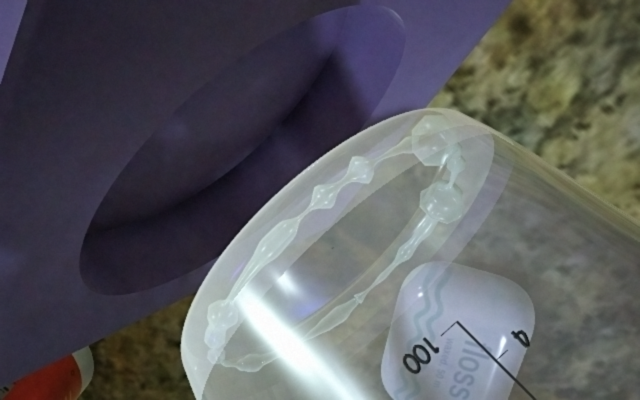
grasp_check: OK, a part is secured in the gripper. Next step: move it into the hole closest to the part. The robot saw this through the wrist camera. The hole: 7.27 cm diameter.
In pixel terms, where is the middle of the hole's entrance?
(255, 162)
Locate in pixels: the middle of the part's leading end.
(327, 240)
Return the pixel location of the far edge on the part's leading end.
(359, 277)
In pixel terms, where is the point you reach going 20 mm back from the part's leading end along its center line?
(399, 320)
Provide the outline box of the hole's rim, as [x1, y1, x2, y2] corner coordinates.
[80, 4, 405, 295]
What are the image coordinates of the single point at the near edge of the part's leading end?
(276, 182)
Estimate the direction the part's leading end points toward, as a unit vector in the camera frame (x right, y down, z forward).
[-0.63, -0.68, 0.39]
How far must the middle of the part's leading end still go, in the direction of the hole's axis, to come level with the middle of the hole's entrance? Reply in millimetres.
18.9 mm
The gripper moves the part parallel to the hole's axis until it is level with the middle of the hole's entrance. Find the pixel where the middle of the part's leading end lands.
(263, 167)
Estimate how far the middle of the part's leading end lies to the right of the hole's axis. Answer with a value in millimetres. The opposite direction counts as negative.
+0.4
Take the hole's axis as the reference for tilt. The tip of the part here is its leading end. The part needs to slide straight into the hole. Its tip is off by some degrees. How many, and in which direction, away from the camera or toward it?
8 degrees, away from the camera.
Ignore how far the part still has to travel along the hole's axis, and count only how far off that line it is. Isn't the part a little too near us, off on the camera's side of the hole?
No
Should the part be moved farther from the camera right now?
No
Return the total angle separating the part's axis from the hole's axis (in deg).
8
